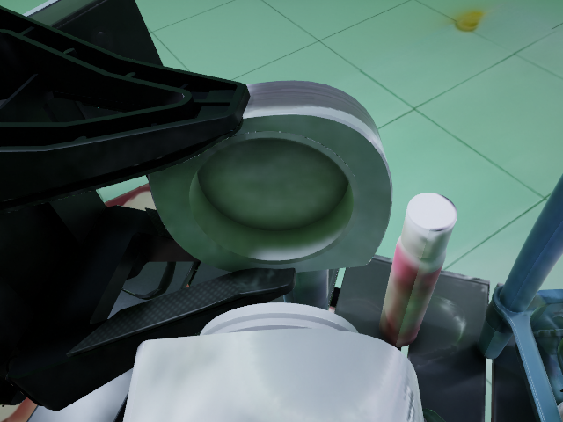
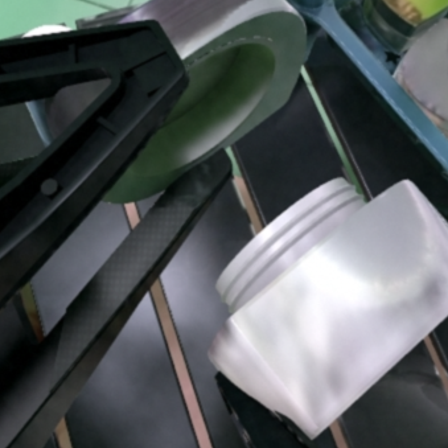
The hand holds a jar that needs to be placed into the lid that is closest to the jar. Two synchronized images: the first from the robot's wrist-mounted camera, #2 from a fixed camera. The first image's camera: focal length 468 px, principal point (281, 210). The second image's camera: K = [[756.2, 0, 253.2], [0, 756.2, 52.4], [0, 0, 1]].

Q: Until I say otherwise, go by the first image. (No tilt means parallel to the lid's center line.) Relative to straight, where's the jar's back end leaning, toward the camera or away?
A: It's leaning away from the camera.
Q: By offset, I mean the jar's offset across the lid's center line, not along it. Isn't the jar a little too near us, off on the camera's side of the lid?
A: No
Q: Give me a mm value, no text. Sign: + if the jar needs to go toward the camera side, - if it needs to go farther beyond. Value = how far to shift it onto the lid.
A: 18.9
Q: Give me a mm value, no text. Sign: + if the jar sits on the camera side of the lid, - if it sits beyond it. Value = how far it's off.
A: -18.9
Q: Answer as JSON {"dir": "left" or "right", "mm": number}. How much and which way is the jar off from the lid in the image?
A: {"dir": "right", "mm": 3.6}
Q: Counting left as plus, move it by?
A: 3.6 mm
